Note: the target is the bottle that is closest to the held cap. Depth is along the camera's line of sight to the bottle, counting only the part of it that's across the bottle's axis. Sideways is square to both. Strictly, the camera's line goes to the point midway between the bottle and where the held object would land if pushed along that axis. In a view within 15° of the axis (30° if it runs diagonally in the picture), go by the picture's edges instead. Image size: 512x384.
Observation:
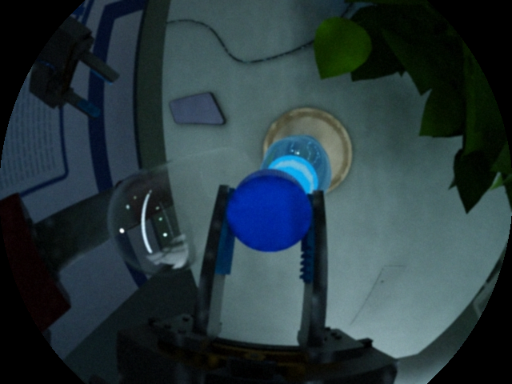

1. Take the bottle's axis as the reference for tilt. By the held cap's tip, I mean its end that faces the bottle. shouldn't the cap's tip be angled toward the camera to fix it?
yes
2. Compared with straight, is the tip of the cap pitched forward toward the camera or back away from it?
The tip is pitched back away from the camera.
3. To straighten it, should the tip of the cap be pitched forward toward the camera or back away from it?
The tip should be pitched forward toward the camera.
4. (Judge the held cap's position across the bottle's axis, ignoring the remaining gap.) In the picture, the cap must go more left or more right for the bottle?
More right
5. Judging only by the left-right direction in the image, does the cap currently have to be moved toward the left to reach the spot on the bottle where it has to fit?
No
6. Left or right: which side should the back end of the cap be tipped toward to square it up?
Left
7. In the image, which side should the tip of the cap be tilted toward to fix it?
Right
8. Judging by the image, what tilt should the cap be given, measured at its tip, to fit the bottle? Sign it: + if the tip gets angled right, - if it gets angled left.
11°
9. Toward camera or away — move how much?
3.9 mm toward the camera.
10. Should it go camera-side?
Yes.
